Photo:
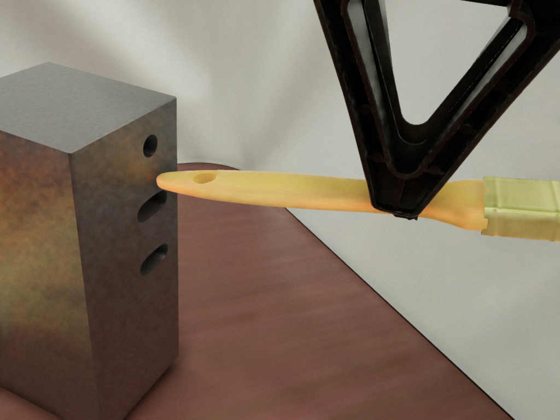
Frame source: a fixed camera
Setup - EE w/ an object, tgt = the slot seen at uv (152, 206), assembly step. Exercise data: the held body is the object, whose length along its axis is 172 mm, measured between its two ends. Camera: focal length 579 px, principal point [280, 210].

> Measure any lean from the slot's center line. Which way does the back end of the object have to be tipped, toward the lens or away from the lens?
Toward the lens

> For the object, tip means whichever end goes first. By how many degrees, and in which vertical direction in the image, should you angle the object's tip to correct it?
12.9° up

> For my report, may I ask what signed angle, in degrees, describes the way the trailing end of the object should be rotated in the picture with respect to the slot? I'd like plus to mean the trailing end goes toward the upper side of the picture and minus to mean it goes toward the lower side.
-12.9°

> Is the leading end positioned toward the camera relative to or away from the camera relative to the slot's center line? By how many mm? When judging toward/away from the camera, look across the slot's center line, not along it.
Toward, 5.6 mm

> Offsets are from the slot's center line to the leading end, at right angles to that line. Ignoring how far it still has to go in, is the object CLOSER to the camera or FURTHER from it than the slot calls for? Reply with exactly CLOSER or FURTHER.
CLOSER
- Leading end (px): [157, 180]
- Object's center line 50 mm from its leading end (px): [302, 190]
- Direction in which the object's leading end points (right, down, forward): [-0.96, -0.08, 0.27]
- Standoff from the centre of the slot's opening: 1.8 mm
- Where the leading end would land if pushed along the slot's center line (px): [153, 178]
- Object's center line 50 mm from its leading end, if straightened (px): [292, 225]
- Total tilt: 13.0 degrees
